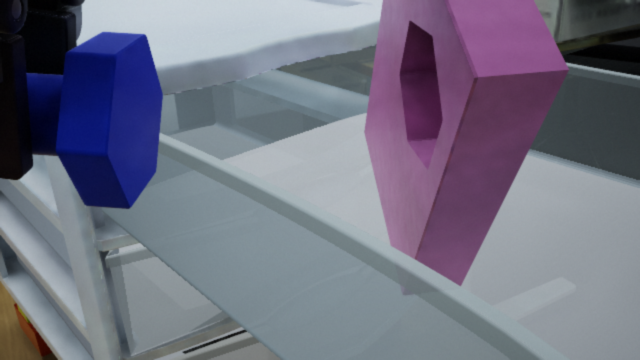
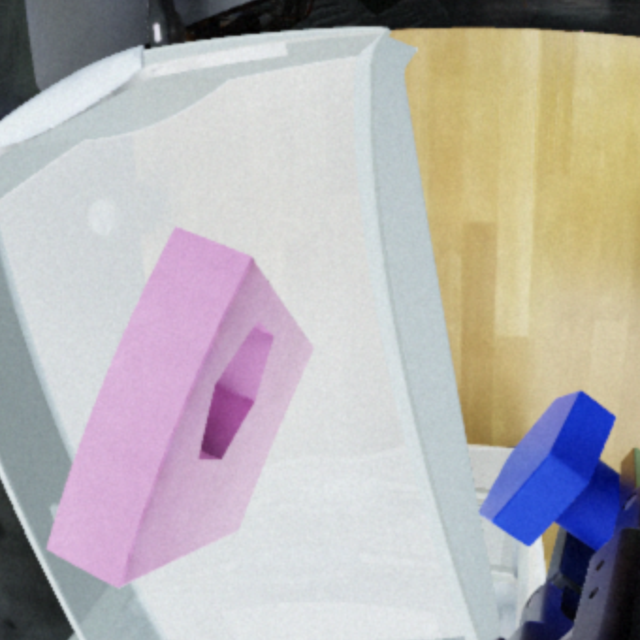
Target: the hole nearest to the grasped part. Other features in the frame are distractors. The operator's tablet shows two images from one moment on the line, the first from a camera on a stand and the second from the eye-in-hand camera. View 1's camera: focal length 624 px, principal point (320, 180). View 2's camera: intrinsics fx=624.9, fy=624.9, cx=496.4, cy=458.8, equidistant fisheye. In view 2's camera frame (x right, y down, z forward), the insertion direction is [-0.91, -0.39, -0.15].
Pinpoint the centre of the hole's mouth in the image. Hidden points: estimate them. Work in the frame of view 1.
(418, 94)
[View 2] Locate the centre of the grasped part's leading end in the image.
(526, 454)
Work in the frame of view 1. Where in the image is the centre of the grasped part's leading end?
(138, 120)
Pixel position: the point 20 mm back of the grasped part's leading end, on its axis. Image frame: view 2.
(581, 493)
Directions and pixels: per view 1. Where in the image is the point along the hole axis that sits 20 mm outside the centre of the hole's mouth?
(359, 99)
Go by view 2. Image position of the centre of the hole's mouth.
(237, 393)
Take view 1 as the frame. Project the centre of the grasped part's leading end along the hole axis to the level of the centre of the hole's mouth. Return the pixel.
(441, 94)
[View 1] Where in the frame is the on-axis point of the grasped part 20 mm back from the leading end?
(68, 116)
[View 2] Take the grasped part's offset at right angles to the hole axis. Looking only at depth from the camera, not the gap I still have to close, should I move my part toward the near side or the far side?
Toward the far side.
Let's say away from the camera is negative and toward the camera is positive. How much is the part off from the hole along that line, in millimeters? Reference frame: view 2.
+17.1 mm
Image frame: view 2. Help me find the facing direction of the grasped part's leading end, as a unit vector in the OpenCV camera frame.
[-0.81, -0.57, -0.15]
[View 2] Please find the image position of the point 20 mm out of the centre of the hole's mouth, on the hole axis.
(294, 418)
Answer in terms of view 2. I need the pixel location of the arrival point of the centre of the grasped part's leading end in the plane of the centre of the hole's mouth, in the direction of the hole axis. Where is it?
(246, 333)
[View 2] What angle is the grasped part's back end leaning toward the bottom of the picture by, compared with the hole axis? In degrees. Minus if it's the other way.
11.9
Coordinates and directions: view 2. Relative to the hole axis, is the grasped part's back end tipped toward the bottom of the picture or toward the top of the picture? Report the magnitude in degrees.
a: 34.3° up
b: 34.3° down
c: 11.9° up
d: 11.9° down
d
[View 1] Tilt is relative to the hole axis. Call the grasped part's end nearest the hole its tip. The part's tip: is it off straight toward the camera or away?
Toward, by 8.6°.
